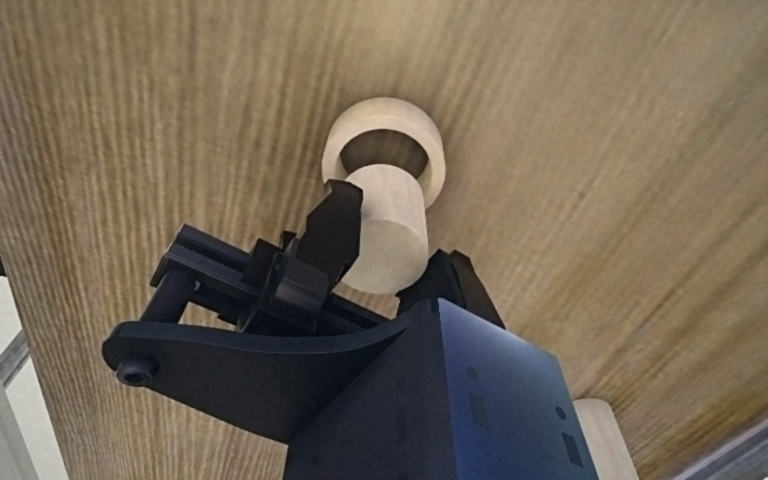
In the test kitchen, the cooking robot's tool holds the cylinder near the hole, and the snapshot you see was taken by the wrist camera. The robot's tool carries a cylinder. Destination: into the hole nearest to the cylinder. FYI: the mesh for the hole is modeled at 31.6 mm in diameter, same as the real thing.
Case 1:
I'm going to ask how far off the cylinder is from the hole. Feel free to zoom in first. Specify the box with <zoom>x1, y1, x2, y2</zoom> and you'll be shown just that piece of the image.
<zoom>310, 90, 510, 290</zoom>
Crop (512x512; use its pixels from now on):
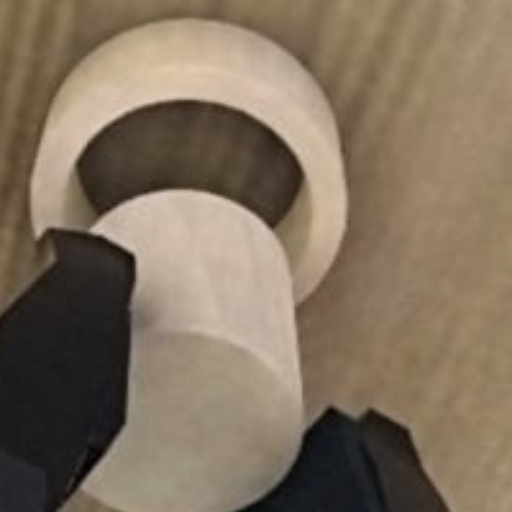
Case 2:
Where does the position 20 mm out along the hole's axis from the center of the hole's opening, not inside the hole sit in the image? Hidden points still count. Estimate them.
[182, 304]
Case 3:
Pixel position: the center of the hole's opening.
[187, 216]
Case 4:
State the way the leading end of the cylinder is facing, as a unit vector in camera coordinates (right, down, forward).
[0.01, -0.61, 0.79]
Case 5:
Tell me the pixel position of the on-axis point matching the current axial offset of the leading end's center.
[187, 226]
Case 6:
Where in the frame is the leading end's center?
[181, 286]
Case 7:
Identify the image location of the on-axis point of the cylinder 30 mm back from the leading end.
[175, 432]
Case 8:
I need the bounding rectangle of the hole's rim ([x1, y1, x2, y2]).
[64, 101, 311, 317]
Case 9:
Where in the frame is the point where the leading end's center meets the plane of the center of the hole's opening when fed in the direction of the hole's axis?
[181, 275]
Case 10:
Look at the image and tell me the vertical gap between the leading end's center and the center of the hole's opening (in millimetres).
2.5 mm
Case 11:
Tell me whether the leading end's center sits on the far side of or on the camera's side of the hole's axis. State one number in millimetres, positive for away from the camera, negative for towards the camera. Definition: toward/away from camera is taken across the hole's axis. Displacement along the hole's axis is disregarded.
9.2
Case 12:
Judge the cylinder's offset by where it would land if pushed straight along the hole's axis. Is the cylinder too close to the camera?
No.
